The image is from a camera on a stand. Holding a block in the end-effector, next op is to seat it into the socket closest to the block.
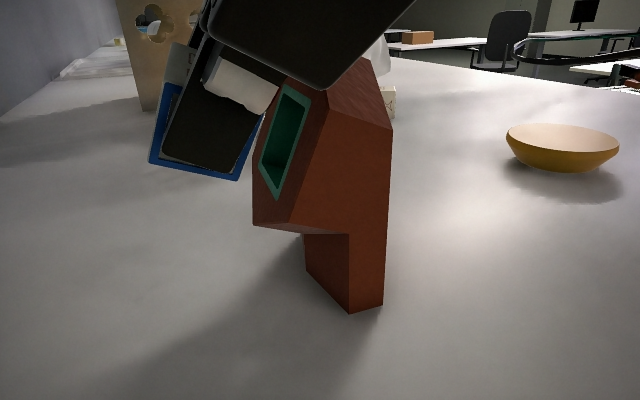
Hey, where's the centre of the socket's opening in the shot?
(280, 138)
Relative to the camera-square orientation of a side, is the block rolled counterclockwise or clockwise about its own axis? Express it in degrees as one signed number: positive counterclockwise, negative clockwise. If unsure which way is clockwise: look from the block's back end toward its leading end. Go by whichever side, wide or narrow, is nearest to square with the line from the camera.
-28.9
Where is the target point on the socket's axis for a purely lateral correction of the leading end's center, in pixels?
(246, 128)
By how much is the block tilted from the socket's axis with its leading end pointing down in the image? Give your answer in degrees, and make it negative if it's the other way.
-0.5
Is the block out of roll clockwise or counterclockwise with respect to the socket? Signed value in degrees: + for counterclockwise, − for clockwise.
-17.8
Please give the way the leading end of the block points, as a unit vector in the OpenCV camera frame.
[0.89, 0.18, 0.43]
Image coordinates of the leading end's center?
(248, 125)
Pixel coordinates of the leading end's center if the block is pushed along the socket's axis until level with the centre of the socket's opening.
(284, 135)
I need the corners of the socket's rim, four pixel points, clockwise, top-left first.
(283, 92), (305, 108), (277, 190), (261, 162)
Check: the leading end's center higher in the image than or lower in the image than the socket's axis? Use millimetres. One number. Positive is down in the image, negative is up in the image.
-1.3
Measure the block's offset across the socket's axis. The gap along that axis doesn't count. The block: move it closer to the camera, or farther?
Farther
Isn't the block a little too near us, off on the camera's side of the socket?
Yes
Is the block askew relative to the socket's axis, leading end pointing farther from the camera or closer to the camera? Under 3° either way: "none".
none
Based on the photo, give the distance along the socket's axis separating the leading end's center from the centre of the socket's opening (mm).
13.7 mm
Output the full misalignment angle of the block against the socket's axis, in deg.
0.6°
